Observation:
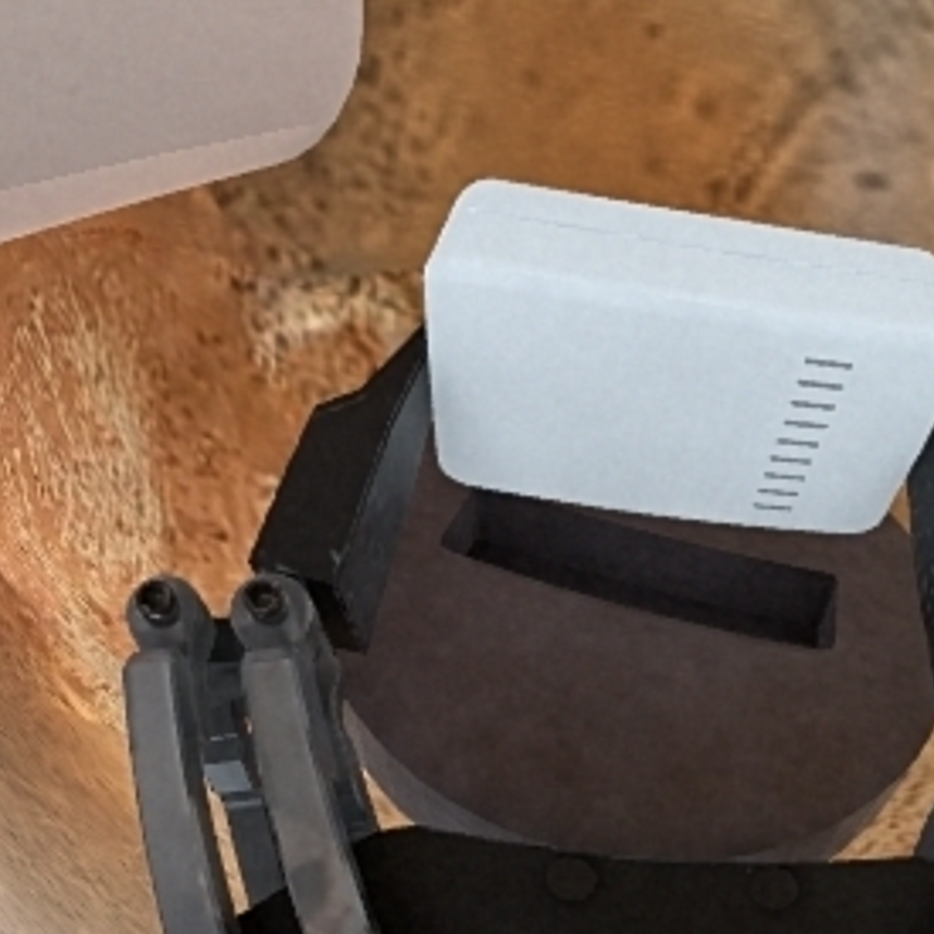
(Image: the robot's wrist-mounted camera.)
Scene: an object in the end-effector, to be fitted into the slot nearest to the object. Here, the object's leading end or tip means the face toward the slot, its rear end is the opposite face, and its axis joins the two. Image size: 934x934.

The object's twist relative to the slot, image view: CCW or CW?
CCW
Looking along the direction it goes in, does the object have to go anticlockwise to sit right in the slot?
No
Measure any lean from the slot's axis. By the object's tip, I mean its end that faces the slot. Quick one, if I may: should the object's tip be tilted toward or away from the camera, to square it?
Toward
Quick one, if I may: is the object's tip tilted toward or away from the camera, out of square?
Away
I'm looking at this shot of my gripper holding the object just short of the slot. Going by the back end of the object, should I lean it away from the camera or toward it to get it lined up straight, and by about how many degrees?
Away from the camera, 15°
